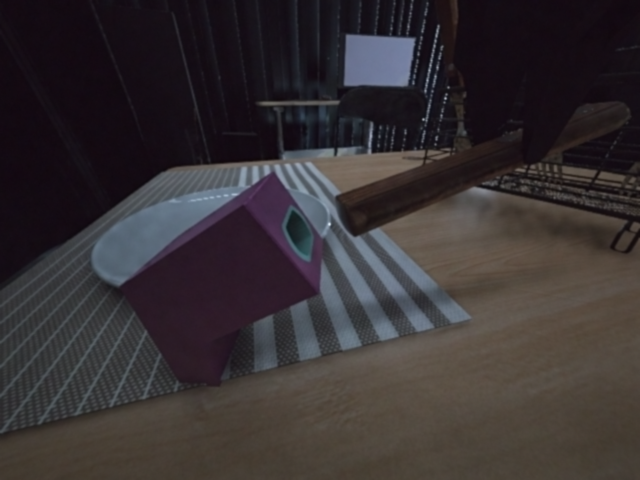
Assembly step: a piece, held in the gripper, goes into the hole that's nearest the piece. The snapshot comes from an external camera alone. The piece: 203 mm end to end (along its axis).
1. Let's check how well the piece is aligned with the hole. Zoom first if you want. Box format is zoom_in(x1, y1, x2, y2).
zoom_in(230, 60, 560, 390)
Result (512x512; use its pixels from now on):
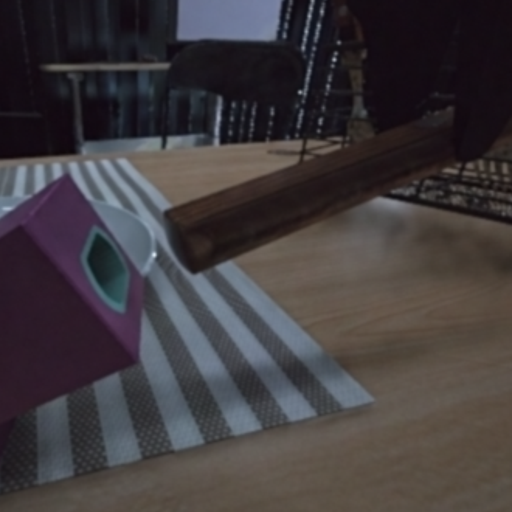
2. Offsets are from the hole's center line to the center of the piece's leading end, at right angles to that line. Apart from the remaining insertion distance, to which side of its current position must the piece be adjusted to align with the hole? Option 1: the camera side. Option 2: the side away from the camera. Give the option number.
1
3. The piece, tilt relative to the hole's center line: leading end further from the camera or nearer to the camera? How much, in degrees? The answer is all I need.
18° nearer
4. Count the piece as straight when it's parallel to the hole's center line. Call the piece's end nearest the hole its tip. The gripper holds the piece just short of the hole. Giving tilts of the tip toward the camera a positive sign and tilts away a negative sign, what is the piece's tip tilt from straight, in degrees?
+18°
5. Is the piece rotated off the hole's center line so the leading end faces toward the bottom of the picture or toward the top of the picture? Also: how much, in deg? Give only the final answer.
8° up
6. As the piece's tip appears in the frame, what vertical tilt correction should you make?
Tip tilted down
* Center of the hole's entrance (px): x=108, y=266
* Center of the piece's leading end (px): x=169, y=244
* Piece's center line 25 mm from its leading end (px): x=273, y=205
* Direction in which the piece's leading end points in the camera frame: [-0.94, 0.35, -0.01]
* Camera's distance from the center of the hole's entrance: 8.2 cm
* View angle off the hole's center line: 69°
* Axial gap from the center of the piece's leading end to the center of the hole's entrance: 14.7 mm
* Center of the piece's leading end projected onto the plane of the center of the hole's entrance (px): x=115, y=273
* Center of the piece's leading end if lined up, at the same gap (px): x=163, y=236
